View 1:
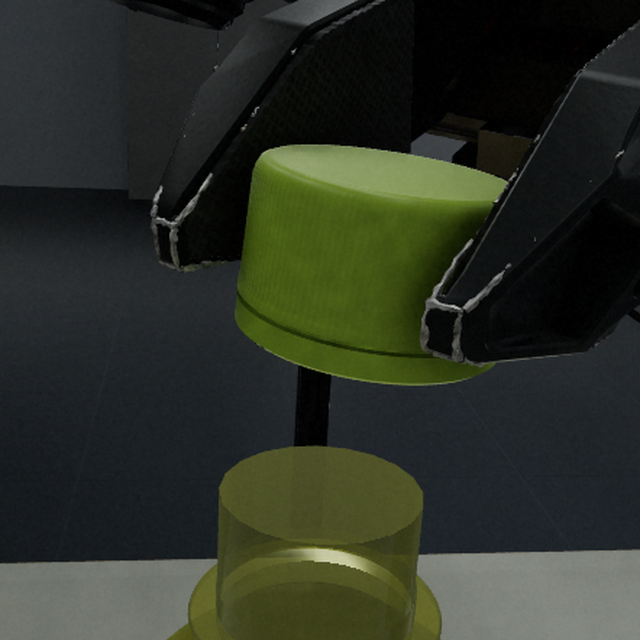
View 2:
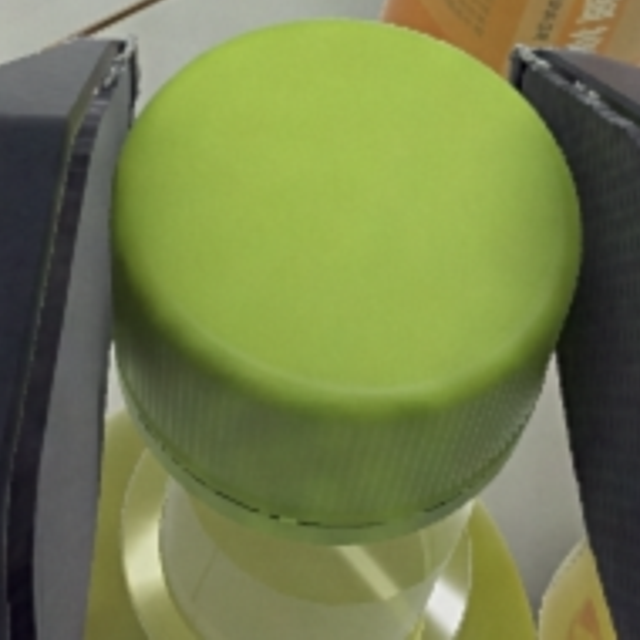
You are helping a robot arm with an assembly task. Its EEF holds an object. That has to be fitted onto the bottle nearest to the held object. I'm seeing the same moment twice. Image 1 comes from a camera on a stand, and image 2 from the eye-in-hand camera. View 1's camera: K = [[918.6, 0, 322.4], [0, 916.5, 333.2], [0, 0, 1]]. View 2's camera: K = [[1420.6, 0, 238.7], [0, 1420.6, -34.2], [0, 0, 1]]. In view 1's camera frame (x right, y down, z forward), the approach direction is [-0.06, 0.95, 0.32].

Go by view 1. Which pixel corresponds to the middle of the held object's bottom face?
[366, 332]

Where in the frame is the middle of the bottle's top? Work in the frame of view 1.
[321, 489]

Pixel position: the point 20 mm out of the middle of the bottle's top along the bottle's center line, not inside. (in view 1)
[331, 330]

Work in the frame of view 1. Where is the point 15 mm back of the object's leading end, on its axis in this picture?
[388, 200]

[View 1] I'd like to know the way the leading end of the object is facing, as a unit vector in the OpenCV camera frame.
[-0.14, 0.93, 0.34]

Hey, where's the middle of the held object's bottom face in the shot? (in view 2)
[325, 336]

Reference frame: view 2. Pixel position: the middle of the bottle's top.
[328, 451]

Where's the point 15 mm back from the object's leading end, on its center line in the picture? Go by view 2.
[343, 215]

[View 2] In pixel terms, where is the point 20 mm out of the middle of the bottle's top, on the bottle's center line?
[373, 322]

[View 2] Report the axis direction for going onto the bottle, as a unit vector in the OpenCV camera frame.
[-0.11, 0.70, 0.71]

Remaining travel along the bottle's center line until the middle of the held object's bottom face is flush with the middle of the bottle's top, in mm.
20 mm

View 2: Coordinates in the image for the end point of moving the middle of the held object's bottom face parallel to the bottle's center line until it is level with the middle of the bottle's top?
[285, 466]

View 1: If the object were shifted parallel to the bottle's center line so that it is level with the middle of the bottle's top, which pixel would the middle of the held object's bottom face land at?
[353, 494]

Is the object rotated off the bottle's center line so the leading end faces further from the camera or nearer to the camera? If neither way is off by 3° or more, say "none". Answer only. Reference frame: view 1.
none

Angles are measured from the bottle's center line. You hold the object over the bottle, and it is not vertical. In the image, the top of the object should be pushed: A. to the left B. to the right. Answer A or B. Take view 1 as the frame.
A

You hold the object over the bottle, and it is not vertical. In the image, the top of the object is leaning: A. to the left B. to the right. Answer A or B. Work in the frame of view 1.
B
